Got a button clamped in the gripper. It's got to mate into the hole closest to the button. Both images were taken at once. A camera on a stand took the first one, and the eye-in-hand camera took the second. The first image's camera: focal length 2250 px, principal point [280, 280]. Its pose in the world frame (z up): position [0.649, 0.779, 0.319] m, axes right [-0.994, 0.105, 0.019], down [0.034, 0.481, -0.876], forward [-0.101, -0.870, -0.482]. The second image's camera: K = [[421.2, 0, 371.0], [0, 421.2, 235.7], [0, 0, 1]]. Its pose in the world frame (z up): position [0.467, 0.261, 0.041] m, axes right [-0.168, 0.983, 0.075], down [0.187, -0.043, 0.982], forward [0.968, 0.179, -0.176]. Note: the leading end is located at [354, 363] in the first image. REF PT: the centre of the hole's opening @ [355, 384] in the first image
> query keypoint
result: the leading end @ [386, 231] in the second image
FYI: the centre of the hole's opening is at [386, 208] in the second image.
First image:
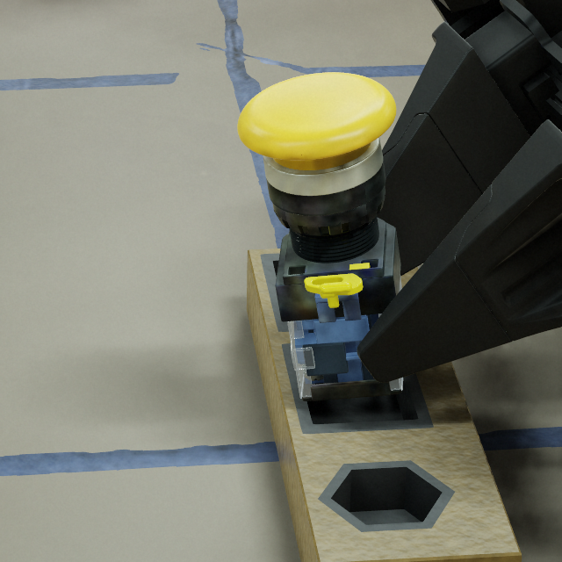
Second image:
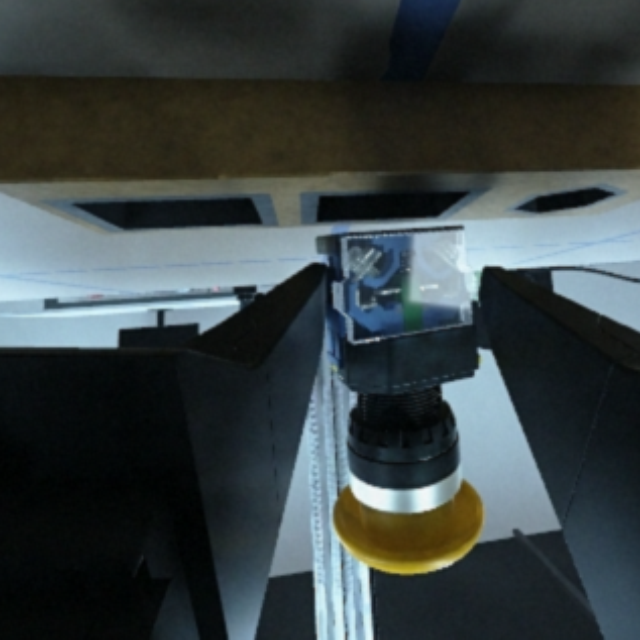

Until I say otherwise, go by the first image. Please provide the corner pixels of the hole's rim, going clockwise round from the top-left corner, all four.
[294, 351], [395, 346], [418, 419], [312, 424]
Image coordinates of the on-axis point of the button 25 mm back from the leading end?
[341, 281]
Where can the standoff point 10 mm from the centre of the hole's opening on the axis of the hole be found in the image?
[356, 351]
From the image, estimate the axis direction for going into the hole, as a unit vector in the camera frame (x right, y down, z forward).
[-0.02, 0.88, 0.48]
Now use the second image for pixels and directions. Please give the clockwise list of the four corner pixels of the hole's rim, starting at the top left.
[319, 195], [471, 191], [437, 217], [315, 222]
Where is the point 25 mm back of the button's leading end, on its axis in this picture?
[393, 326]
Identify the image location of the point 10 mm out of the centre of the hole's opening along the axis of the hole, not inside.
[389, 245]
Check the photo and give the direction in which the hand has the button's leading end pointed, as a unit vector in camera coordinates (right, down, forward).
[-0.07, -1.00, 0.01]
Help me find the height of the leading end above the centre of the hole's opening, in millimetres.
6.1
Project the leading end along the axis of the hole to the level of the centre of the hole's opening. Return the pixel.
[384, 208]
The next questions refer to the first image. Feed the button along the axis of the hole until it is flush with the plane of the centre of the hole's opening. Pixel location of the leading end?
[353, 383]
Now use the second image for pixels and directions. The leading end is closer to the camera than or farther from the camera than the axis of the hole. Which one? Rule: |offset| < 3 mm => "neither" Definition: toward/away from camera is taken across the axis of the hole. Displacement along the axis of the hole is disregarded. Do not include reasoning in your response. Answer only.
neither
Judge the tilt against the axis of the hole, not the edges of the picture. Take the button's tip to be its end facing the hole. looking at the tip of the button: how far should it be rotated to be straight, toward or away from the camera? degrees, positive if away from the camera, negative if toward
+10°
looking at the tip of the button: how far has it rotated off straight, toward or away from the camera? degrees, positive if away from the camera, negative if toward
-10°
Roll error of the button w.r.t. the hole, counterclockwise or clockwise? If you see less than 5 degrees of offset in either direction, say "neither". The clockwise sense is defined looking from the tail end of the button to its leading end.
Clockwise
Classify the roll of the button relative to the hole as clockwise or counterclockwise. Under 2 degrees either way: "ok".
Clockwise
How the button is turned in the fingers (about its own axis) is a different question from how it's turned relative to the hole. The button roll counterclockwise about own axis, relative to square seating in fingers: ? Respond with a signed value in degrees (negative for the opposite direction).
-19
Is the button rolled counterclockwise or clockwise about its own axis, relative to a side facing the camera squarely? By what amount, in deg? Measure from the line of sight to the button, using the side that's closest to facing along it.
23 degrees clockwise
